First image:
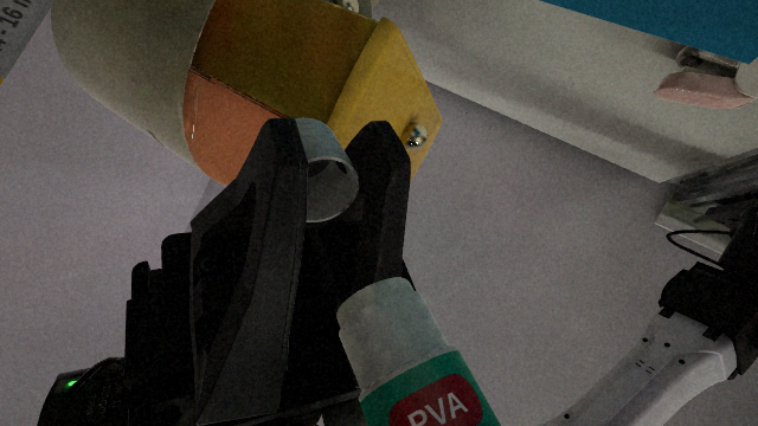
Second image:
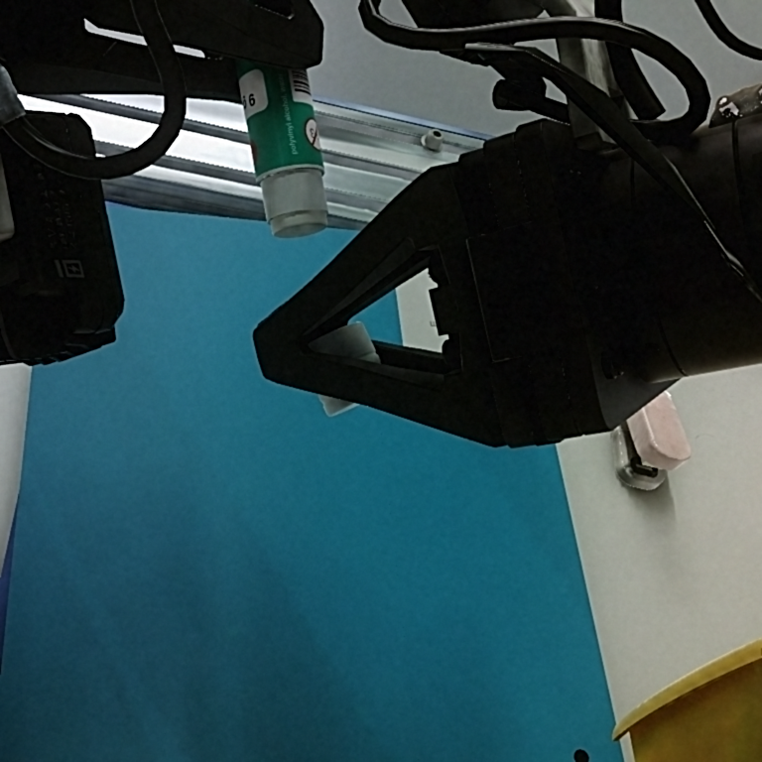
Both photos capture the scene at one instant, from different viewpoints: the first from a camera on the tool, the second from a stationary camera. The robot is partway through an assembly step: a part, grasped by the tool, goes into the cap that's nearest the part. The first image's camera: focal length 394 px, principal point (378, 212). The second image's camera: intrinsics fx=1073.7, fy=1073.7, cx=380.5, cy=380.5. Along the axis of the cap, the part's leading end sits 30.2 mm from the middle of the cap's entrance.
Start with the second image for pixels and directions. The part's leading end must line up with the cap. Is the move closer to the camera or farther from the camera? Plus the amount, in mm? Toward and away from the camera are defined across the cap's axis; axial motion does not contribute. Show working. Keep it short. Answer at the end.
The second image: leading end at (300, 231), cap at (329, 337)
The first image: leading end at (372, 297), cap at (320, 191)
Let g be the gap along the axis, d the offset away from the second image's camera, and s the offset to the right in the second image
s ≈ 5.1 mm
In the second image it looks 29.9 mm out along the axis: 0.99 g - 0.12 d = 29.9
In the first image it looks 0.3 mm across the axis (right is positive): 1.0 d + 0.02 s = 0.3
Solving: g = 30.2 mm, d = 0.2 mm
So: closer, 0.2 mm
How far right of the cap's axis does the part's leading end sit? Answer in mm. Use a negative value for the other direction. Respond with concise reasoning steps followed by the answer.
Leading end at (300, 231), cap at (329, 337)
Gap along the axis ≈ 30.2 mm
Pushed straight in, it lands at (346, 329)
Its miss has a component of 18.5 px right
Scale that way ≈ 3.62 px/mm
Offset = 18.5 / 3.62 = 5.1 mm
So: 5.1
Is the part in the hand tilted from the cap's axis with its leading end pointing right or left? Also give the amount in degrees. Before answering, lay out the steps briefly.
Leading end at (300, 231)
50 mm back along its center line: (269, 59)
If it were straight, that would be at (225, 73)
The difference has a component of 46.3 px right
At about 3.55 px/mm, that's 46.3 / 3.55 = 13.0 mm
Its tail end leans asin(13.0 / 50) = 15° that way, so its leading end points left
So: left, 15°
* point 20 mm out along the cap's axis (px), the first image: (347, 247)
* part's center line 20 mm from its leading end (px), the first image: (421, 399)
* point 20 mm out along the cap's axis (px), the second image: (299, 272)
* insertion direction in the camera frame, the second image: [0.43, 0.90, -0.06]
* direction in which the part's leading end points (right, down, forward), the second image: [0.18, 0.98, -0.07]
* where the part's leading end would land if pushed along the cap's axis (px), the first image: (328, 205)
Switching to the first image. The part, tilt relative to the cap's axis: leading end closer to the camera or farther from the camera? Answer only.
closer
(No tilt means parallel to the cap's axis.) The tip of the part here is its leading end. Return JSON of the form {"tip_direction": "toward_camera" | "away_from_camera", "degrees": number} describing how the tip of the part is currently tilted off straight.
{"tip_direction": "toward_camera", "degrees": 15}
